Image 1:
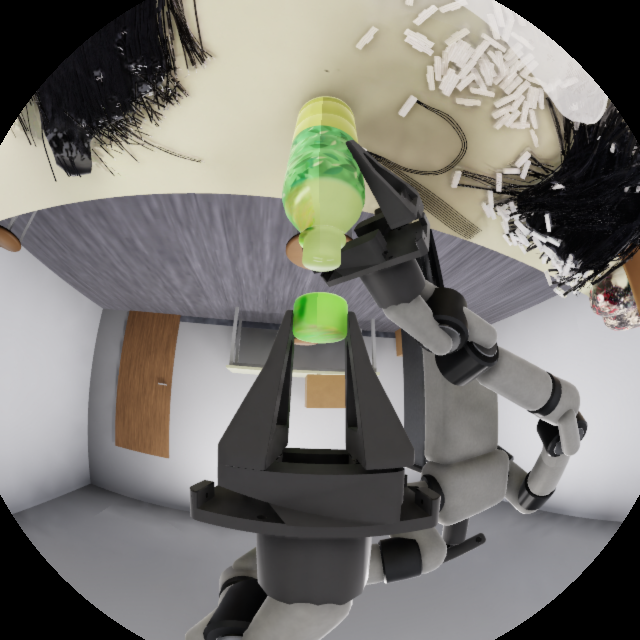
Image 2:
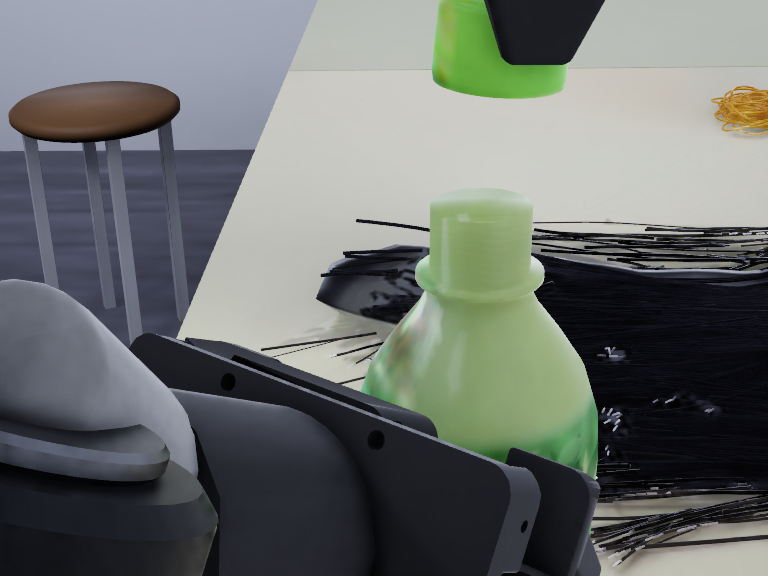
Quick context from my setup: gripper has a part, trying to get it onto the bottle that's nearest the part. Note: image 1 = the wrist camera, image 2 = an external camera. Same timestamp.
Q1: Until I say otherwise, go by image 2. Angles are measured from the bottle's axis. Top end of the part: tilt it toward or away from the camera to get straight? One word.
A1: toward
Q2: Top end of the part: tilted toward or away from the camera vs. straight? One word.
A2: away
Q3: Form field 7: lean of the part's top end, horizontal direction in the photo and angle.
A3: Right, 3°
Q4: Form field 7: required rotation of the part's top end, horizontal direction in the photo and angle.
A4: Left, 3°
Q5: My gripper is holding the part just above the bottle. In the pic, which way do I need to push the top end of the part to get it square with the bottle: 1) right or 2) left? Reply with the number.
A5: 2
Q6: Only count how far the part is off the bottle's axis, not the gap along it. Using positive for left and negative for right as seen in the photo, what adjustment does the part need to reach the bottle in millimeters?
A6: +3 mm
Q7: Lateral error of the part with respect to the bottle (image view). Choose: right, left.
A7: Right
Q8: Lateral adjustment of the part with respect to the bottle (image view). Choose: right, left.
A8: Left
